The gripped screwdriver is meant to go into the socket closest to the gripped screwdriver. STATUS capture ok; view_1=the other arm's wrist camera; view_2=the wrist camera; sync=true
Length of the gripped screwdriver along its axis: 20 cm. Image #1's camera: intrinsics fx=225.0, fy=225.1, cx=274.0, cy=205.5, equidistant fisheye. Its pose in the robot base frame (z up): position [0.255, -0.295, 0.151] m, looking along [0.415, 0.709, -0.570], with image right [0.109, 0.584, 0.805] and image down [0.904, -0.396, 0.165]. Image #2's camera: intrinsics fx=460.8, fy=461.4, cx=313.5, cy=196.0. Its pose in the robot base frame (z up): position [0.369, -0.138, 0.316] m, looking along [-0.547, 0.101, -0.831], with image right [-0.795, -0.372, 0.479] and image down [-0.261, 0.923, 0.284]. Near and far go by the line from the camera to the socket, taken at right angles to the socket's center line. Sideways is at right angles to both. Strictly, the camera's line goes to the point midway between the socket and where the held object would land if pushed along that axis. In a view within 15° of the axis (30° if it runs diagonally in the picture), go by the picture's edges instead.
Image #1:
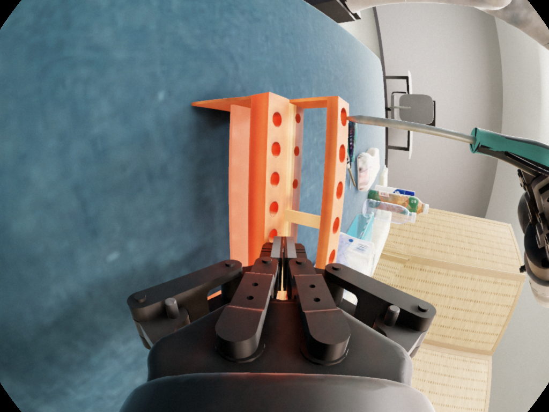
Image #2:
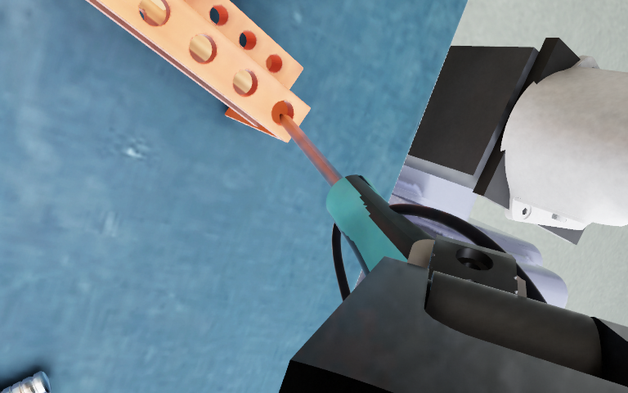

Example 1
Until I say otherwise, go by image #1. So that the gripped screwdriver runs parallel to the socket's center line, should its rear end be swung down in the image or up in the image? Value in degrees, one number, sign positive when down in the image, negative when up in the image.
-5
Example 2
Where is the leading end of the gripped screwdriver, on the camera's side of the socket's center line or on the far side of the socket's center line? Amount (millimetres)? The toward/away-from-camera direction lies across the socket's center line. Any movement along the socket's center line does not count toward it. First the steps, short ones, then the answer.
Image #1: leading end at [345, 118], socket at [343, 116]
Image #2: leading end at [281, 115], socket at [283, 113]
Let g be the gap along the axis, d the offset away from image #1's camera, and s the offset downward in image #1
s ≈ 0.8 mm
In image #1 it looks 1.2 mm out along the axis: 0.95 g + 0.32 d = 1.2
In image #2 it looks 1.4 mm across the axis (down is positive): 0.99 d - 0.15 s = 1.4
Solving: g = 0.7 mm, d = 1.5 mm
=> far side, 1.5 mm
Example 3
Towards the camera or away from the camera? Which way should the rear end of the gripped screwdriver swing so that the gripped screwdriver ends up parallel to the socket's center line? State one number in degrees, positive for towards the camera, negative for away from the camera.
+13
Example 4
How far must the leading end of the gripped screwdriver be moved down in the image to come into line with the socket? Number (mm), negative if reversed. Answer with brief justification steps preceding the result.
Leading end at [345, 118], socket at [343, 116]
Gap along the axis ≈ 0.8 mm
Pushed straight in, it lands at [344, 118]
Its miss has a component of 1.2 px down in the image
Scale that way ≈ 1.46 px/mm
Offset = 1.2 / 1.46 = 0.8 mm
=> -0.8
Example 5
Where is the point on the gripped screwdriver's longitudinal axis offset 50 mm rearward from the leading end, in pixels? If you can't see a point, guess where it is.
[418, 127]
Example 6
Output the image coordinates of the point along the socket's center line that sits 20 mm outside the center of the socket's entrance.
[372, 117]
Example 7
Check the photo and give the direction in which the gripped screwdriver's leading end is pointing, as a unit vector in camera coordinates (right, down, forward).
[-0.92, -0.16, 0.37]
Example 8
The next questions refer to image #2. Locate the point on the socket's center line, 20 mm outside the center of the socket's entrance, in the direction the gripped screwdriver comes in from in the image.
[300, 118]
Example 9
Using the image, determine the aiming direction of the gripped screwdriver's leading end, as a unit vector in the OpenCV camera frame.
[-0.31, -0.45, 0.84]
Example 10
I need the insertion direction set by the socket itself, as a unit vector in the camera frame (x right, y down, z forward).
[-0.48, -0.28, 0.83]
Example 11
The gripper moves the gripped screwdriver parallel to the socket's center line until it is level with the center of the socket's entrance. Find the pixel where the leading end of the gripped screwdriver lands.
[280, 115]
